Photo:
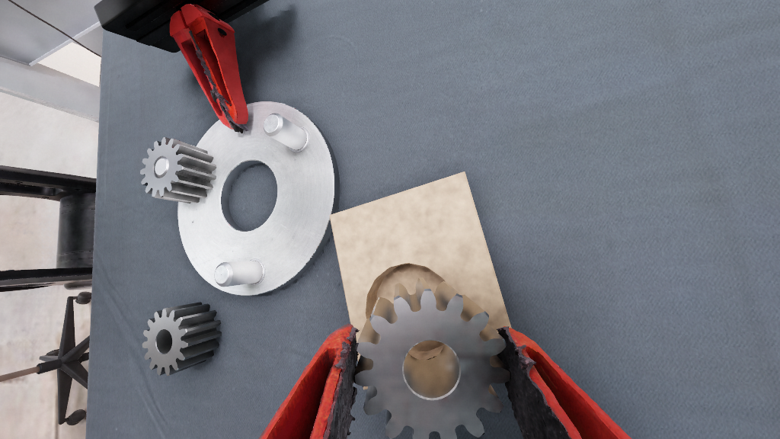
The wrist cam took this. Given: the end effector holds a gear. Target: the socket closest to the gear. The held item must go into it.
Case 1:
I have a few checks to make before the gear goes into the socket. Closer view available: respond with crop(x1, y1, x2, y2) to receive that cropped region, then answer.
crop(280, 129, 590, 439)
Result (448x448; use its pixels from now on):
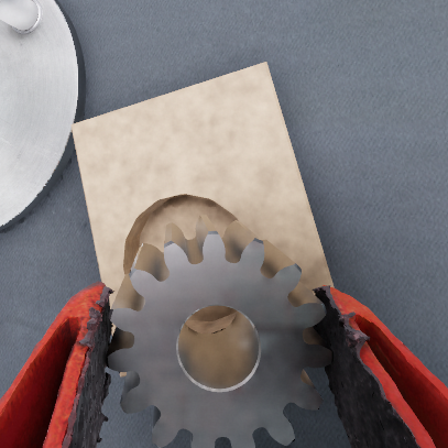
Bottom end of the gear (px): (207, 301)
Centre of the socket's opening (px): (186, 263)
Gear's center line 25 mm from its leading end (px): (218, 347)
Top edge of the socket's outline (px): (185, 194)
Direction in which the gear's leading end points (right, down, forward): [0.03, 0.08, 1.00]
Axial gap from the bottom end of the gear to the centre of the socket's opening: 0.027 m
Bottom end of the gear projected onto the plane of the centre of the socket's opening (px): (225, 277)
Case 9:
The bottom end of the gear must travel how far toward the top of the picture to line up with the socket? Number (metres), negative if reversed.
0.003
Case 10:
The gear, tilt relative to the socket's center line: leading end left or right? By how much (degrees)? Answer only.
Left, 17°
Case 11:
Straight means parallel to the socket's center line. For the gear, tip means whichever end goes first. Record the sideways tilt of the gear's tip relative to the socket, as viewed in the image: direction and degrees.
Left, 17°
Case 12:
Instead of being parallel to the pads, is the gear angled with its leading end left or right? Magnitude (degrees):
0°
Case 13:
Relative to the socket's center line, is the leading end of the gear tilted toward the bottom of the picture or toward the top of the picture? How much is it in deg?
Up, 2°
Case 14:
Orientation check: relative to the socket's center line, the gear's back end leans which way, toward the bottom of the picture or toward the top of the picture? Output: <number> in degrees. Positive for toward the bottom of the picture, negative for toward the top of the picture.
2
